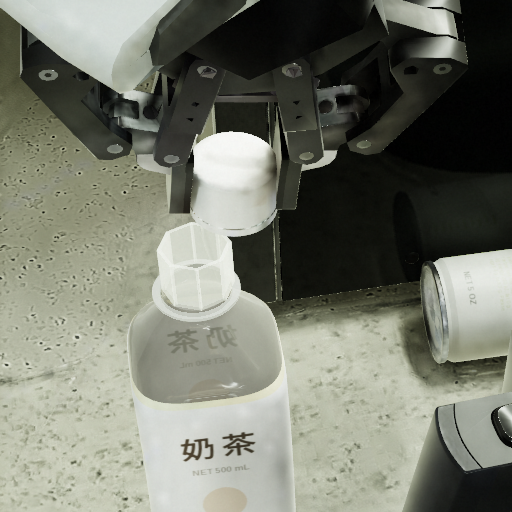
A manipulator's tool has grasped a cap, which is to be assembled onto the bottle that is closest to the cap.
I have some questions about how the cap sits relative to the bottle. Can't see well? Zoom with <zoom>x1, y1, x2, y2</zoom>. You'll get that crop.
<zoom>100, 60, 360, 320</zoom>
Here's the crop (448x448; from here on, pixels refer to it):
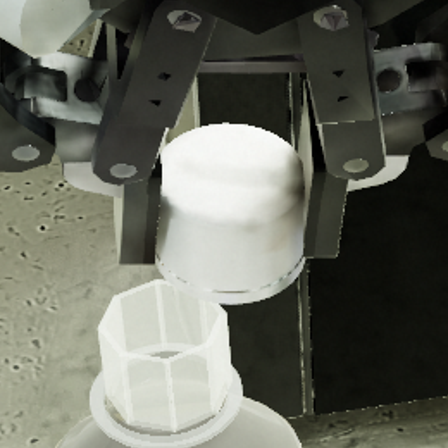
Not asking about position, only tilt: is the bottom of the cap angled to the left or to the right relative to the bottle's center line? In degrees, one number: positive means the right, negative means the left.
-3
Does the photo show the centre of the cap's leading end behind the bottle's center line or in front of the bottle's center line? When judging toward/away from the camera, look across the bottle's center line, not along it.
Behind
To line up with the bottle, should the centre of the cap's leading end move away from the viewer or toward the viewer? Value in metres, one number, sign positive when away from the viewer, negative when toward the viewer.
-0.0094
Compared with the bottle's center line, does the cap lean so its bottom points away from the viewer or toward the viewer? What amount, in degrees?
Away, 3 deg
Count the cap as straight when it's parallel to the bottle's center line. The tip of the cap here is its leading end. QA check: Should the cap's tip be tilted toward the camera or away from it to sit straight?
The tip should be tilted 3° toward the camera.
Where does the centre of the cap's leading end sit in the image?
(229, 252)
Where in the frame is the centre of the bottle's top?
(162, 320)
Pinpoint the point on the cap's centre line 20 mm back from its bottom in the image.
(229, 178)
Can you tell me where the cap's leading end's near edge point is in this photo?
(234, 305)
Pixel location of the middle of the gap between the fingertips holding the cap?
(224, 223)
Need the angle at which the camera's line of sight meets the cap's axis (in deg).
48 deg
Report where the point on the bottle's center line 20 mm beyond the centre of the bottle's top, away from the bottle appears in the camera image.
(155, 245)
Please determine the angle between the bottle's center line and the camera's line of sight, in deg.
49 deg
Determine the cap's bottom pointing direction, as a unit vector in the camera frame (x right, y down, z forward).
[-0.01, 0.72, 0.70]
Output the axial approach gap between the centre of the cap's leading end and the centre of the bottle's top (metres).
0.0087 m
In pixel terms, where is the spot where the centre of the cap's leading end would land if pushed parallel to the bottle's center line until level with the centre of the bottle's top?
(231, 284)
